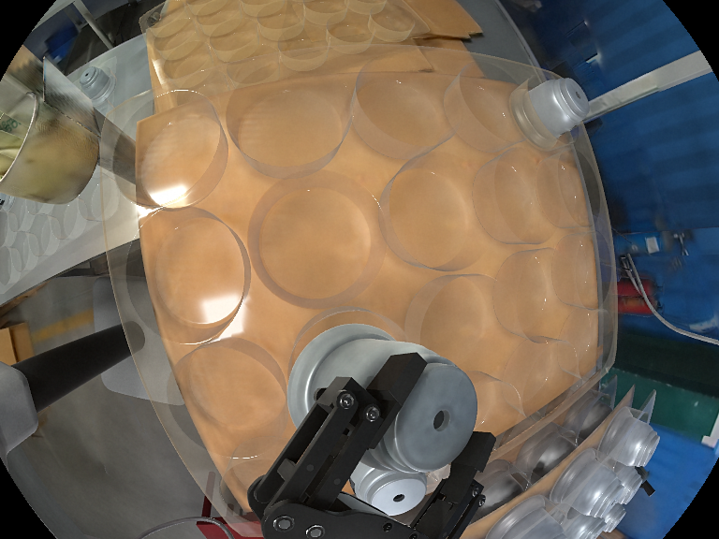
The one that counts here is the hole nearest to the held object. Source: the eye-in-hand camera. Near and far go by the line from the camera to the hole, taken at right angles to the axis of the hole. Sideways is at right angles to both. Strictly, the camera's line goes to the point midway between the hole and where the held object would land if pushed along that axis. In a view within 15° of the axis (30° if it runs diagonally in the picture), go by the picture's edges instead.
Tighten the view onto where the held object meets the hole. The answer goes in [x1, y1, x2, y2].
[200, 230, 500, 530]
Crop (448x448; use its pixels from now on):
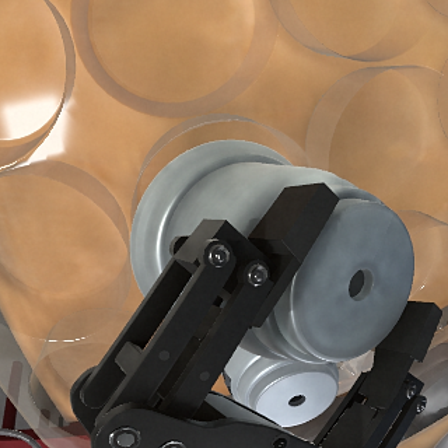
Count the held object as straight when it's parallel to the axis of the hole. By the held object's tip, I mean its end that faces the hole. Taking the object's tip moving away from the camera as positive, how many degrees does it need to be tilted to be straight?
-6.2°
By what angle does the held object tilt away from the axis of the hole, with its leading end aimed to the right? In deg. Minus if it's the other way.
-19.6
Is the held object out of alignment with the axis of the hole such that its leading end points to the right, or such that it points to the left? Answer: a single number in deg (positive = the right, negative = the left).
-19.6
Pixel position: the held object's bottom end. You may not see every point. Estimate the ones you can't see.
[231, 241]
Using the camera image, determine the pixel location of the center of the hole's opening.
[231, 217]
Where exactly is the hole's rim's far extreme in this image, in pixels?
[267, 289]
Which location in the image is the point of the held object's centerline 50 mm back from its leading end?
[296, 264]
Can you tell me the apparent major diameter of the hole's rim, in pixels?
196 px
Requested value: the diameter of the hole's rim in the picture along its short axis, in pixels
175 px
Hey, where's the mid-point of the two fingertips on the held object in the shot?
[370, 264]
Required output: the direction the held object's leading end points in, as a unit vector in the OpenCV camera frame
[-0.46, 0.21, 0.86]
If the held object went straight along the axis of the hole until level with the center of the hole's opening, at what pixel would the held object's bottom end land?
[220, 218]
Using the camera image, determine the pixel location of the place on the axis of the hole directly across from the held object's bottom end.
[243, 240]
